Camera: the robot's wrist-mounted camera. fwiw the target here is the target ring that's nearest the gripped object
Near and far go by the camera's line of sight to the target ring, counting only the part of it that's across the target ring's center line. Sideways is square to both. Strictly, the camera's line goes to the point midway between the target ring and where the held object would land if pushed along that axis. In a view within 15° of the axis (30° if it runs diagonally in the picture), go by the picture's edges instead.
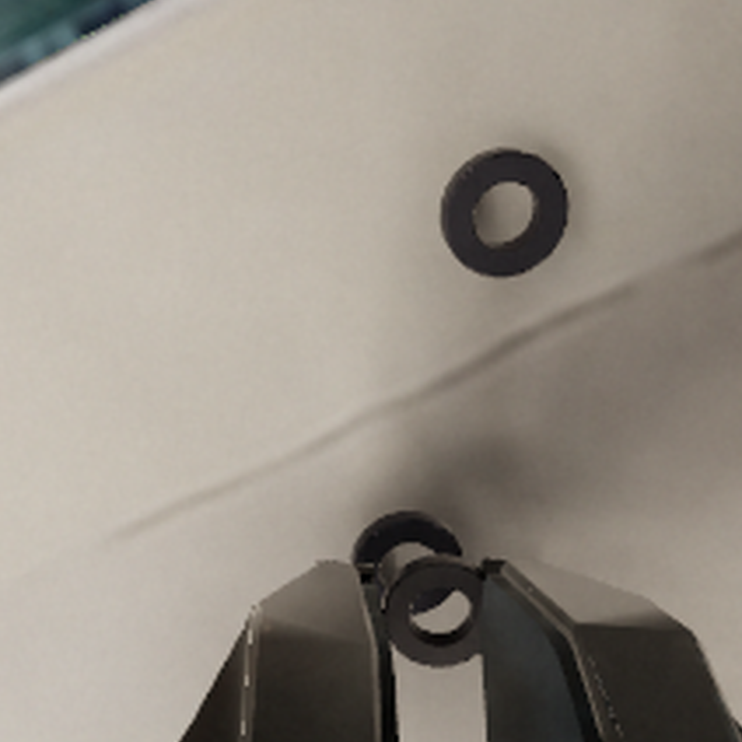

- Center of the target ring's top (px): (408, 570)
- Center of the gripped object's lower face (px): (439, 605)
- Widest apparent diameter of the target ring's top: 113 px
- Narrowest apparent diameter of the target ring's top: 96 px
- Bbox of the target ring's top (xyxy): [352, 520, 464, 618]
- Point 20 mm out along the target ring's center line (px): (460, 707)
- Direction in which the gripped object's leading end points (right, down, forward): [0.04, -0.37, 0.93]
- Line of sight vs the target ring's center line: 31.3°
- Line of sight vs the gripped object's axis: 24.9°
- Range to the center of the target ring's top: 11.3 cm
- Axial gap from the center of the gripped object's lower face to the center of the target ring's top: 3.6 mm
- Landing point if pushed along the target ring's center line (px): (430, 584)
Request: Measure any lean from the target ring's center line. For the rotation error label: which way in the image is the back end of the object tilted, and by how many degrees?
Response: Left, 5.2°
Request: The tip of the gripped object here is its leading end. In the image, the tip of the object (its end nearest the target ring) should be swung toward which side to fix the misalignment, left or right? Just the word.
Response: left
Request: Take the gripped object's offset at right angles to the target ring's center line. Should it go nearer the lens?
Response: Yes
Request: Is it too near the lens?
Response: No
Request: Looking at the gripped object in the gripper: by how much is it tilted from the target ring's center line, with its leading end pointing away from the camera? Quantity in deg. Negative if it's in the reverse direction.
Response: 8.7
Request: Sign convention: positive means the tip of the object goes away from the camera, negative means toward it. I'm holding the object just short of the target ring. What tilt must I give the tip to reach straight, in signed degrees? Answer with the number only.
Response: -8.7
